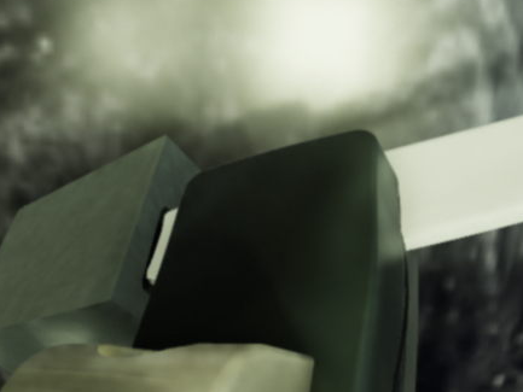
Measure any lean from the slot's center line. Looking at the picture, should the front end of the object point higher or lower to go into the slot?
lower

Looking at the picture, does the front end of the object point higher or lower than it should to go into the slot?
higher

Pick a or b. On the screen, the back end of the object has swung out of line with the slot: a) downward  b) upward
a

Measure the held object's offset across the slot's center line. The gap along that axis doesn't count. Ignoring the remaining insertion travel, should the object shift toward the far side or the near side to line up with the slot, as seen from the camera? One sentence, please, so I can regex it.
It should shift toward the far side.

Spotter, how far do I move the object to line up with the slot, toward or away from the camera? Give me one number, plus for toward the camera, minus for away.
-6.2 mm

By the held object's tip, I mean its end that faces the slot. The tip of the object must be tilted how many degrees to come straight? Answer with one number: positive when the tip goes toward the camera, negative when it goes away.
-3°

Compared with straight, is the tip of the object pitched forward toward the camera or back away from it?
The tip is pitched forward toward the camera.

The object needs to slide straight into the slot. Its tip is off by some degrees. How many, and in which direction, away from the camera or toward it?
3 degrees, toward the camera.
